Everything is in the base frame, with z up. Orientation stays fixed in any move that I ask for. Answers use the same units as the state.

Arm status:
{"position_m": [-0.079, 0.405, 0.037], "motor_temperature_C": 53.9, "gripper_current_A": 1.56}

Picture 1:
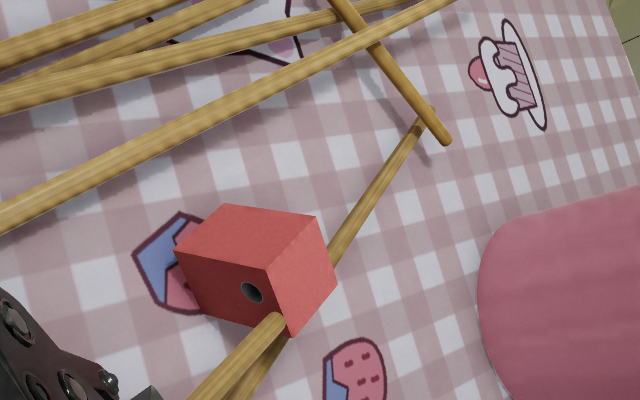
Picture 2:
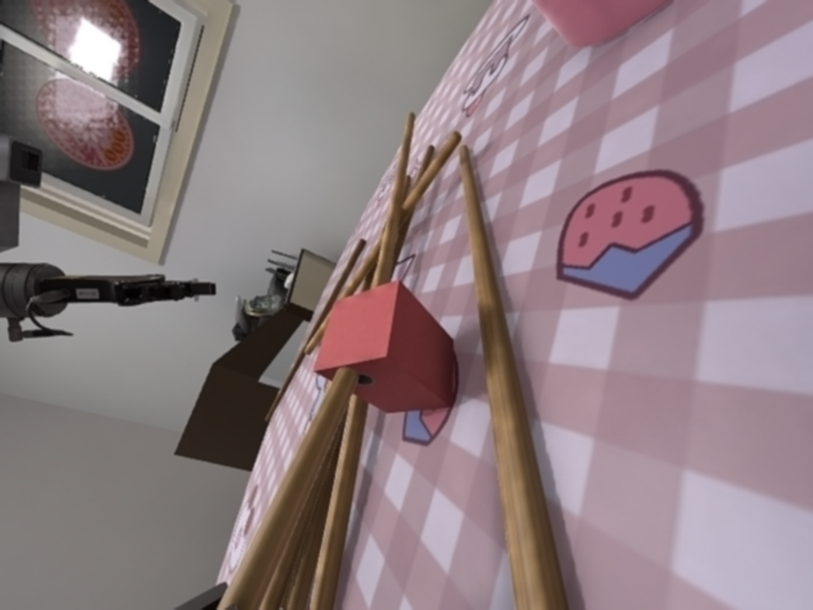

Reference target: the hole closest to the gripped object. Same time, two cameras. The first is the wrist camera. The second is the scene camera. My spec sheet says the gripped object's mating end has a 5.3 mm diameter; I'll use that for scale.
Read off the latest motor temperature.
53.9 C
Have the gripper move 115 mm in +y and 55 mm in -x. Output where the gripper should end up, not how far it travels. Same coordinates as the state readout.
[-0.134, 0.520, 0.037]
